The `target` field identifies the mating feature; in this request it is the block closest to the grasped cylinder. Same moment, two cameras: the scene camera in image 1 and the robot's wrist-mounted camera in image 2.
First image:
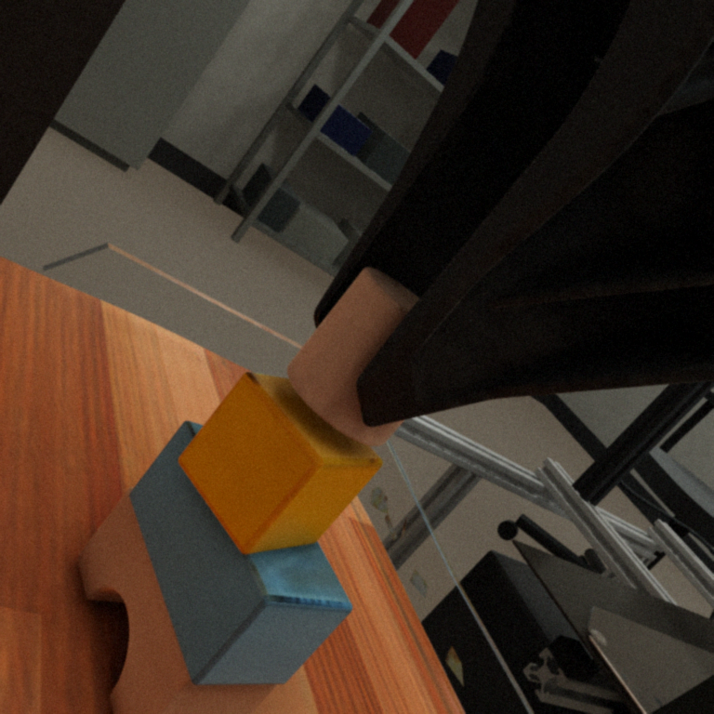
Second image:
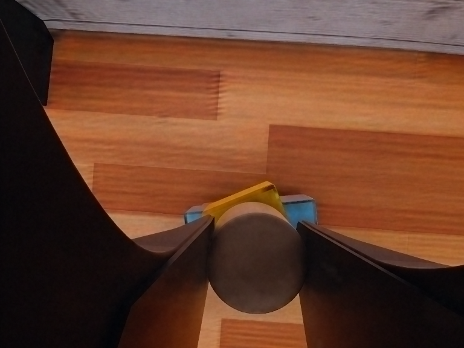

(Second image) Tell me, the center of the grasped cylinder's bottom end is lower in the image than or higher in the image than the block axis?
lower

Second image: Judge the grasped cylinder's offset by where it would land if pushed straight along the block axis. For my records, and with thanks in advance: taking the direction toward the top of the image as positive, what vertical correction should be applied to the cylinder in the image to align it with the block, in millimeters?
+2 mm

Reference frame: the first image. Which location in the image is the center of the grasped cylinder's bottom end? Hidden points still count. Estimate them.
(335, 404)

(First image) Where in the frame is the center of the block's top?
(318, 417)

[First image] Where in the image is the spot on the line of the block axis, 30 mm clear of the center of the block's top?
(397, 319)

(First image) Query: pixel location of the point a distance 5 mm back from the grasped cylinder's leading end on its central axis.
(348, 389)

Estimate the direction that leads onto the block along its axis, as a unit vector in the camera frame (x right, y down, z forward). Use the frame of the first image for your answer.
[-0.61, 0.75, 0.25]

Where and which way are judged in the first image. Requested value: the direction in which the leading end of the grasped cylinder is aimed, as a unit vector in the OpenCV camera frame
[-0.61, 0.75, 0.25]

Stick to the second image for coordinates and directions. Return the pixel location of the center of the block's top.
(251, 234)

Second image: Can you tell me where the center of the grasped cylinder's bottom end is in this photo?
(252, 241)

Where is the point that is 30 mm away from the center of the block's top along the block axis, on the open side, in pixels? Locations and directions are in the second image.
(255, 253)

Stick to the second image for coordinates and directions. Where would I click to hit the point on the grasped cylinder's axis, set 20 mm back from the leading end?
(254, 255)

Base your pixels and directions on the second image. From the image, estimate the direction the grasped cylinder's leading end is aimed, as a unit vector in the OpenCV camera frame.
[0.01, -0.03, 1.00]

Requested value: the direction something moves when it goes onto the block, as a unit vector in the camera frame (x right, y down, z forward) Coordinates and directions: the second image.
[0.02, -0.02, 1.00]

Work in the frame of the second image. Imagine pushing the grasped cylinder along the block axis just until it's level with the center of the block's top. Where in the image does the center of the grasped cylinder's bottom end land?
(251, 239)

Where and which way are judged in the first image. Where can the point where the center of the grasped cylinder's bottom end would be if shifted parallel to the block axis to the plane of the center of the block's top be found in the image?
(323, 419)

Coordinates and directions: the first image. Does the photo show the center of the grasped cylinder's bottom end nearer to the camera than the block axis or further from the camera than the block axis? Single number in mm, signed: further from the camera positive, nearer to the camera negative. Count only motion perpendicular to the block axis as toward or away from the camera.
1

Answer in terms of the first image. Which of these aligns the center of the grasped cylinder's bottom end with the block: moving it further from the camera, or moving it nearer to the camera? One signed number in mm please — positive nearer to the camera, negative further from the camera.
1
